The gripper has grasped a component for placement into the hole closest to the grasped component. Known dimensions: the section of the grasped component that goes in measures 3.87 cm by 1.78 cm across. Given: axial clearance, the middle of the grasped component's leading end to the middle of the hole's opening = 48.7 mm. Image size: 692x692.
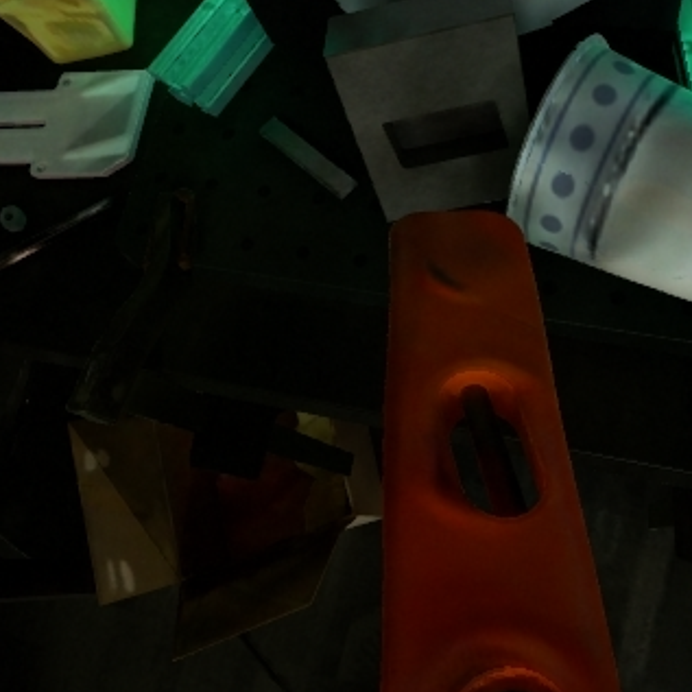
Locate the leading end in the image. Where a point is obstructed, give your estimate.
x=456, y=231
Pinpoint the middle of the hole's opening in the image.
x=446, y=135
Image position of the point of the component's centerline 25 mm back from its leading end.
x=462, y=293
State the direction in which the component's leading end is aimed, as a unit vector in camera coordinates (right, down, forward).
[-0.08, -0.78, 0.62]
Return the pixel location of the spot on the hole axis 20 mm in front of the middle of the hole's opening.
x=449, y=171
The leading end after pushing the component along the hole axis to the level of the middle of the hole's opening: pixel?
x=448, y=135
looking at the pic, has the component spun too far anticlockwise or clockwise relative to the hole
clockwise
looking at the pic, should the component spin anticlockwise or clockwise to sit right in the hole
anticlockwise
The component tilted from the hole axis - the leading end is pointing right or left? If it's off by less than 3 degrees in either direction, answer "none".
none
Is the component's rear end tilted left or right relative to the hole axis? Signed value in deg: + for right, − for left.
0
